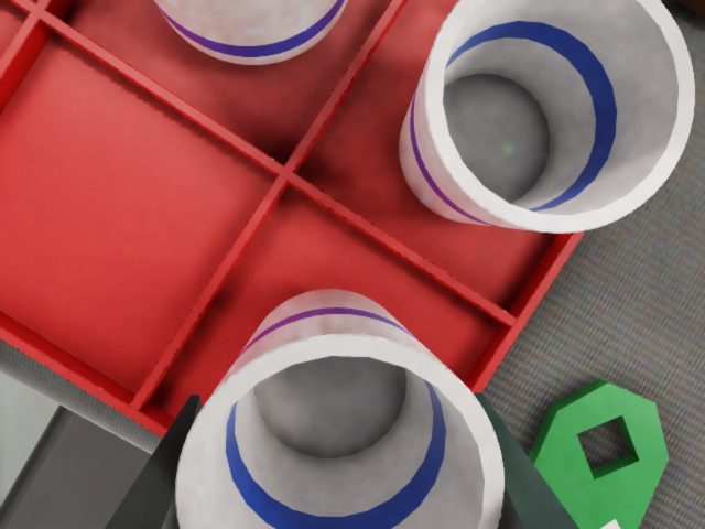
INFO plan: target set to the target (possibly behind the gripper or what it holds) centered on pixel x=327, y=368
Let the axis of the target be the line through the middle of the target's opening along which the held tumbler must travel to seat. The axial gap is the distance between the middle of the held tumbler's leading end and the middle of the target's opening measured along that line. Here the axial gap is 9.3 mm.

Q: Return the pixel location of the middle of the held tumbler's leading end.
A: (329, 371)
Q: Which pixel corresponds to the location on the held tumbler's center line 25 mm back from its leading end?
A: (333, 404)
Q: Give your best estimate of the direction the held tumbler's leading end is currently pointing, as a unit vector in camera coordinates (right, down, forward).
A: [-0.07, -0.12, 0.99]
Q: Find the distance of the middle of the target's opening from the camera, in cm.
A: 17.4 cm
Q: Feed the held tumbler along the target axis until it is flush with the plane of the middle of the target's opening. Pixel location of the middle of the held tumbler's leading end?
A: (328, 364)
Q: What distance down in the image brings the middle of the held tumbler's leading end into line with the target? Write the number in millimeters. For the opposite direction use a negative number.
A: +1.1
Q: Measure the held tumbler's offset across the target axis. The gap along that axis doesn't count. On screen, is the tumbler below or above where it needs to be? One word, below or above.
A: above
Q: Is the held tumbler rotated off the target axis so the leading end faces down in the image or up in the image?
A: up
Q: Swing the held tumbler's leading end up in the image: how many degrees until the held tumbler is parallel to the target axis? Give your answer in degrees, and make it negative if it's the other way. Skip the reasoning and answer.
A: -5
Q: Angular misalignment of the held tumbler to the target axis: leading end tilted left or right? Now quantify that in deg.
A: 1 deg left
